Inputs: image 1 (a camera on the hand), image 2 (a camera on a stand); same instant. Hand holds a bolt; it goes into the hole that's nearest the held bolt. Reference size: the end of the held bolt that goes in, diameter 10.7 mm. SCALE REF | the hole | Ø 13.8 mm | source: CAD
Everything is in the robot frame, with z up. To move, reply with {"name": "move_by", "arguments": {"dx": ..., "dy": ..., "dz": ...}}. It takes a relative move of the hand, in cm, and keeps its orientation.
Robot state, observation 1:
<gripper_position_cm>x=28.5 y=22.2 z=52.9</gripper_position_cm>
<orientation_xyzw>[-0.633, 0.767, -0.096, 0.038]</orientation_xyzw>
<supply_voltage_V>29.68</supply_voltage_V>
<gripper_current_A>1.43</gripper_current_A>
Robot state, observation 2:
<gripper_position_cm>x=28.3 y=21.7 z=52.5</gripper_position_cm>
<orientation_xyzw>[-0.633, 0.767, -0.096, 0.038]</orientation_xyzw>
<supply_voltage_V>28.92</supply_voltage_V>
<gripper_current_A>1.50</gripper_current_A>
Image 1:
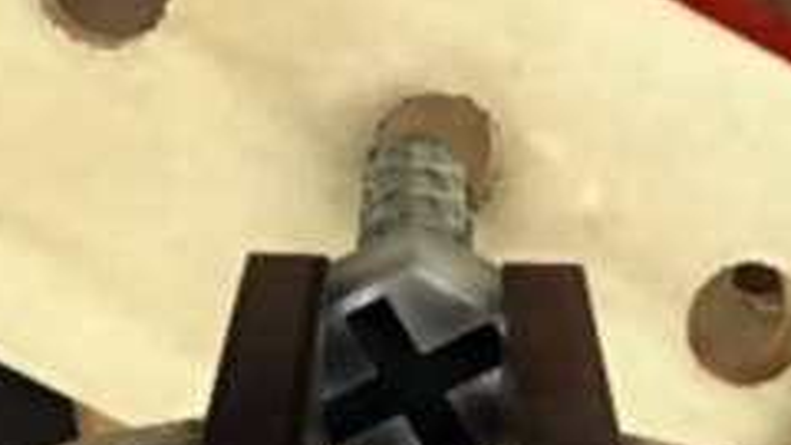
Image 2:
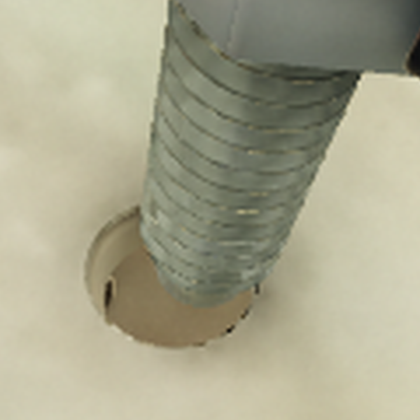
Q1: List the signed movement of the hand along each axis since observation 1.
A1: x=-0.2 y=-0.5 z=-0.4
